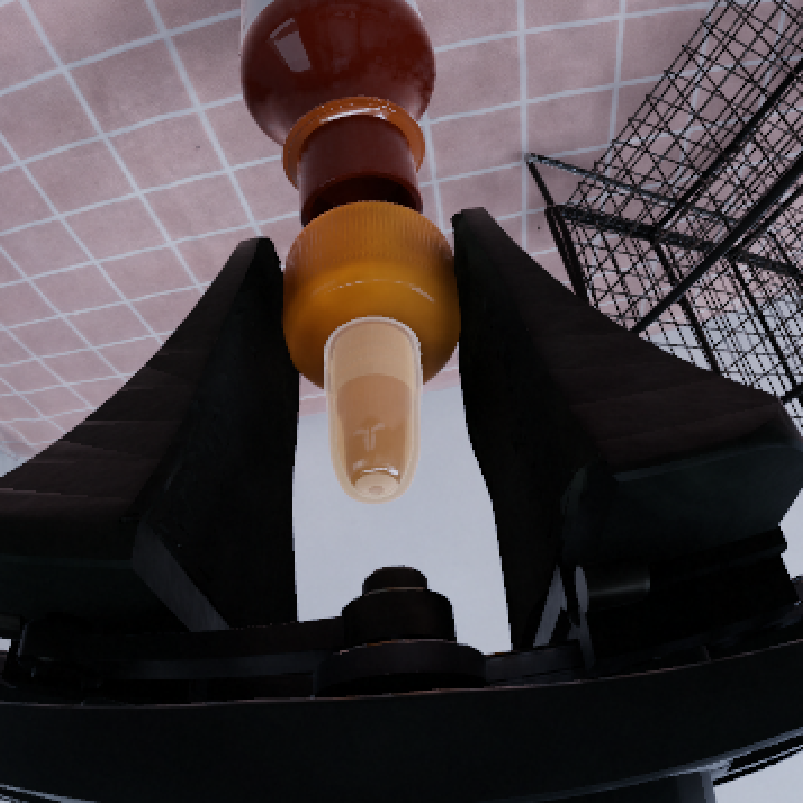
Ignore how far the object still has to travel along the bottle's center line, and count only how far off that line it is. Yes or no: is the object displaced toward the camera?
No
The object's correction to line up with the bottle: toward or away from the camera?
Toward
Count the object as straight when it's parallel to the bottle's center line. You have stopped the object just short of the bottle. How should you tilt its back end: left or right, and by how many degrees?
Right, 3°
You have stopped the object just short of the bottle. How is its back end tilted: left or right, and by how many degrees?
Left, 3°
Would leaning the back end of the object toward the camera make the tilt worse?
Yes
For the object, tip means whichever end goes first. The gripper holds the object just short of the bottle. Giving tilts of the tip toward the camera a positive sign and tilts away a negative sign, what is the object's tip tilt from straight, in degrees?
-17°
